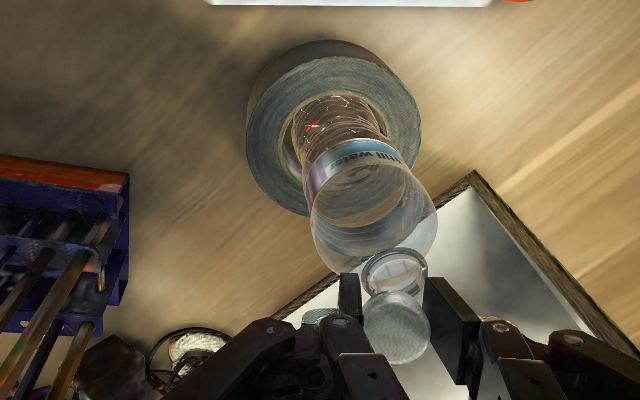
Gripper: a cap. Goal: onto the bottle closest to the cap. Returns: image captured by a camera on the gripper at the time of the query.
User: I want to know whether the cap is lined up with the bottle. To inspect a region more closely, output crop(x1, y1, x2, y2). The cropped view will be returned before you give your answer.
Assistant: crop(300, 240, 440, 380)
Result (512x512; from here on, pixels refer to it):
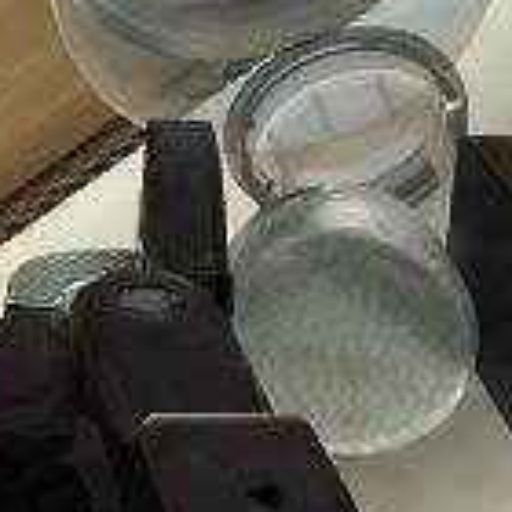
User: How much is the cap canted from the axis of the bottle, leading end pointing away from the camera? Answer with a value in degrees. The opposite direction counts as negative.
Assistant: 19
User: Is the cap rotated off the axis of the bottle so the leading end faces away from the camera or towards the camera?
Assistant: Away
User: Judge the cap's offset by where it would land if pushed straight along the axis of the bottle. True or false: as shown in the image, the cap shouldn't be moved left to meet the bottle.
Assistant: True
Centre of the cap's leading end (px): [333, 297]
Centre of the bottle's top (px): [369, 188]
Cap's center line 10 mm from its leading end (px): [351, 350]
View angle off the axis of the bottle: 48 deg
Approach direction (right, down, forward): [-0.12, -0.53, 0.84]
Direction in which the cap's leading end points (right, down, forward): [-0.02, -0.25, 0.97]
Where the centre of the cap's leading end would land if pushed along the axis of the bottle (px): [299, 197]
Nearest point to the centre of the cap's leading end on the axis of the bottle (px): [409, 287]
